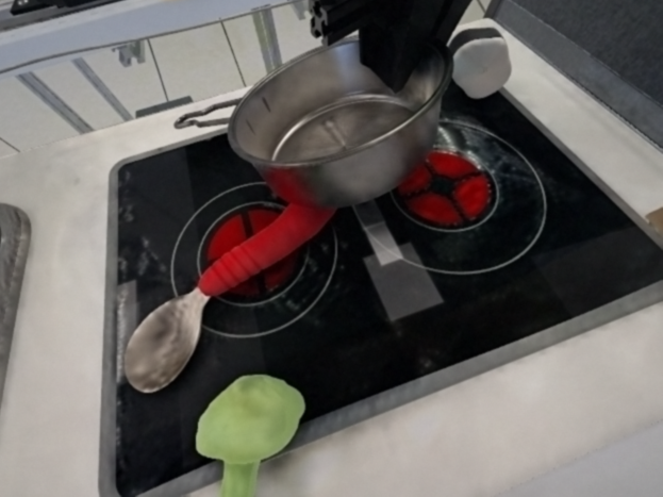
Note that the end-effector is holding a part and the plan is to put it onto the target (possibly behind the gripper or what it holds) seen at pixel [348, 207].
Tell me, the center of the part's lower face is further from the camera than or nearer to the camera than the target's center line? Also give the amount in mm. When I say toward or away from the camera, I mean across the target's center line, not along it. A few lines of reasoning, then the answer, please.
Lower end at (344, 147), target at (348, 207)
Gap along the axis ≈ 24.3 mm
Pushed straight on, it lands at (344, 177)
Its miss has a component of 30.7 px further from the camera
Scale that way ≈ 1.38 px/mm
Offset = 30.7 / 1.38 = 22.2 mm
Final answer: Further, 22.2 mm

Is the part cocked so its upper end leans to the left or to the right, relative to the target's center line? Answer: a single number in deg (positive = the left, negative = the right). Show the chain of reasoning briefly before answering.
Lower end at (344, 147)
30 mm back along its center line: (328, 90)
If it were straight, that would be at (344, 93)
The difference has a component of 16.3 px to the left
At about 2.32 px/mm, that's 16.3 / 2.32 = 7.0 mm
Its upper end leans asin(7.0 / 30) = 13° that way, so its lower end points to the right
Final answer: 13

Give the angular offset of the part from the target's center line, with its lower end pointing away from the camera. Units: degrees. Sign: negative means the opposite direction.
-8
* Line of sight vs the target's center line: 33 degrees
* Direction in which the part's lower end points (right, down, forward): [0.30, 0.54, 0.79]
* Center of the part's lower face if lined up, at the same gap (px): (349, 181)
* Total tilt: 16 degrees
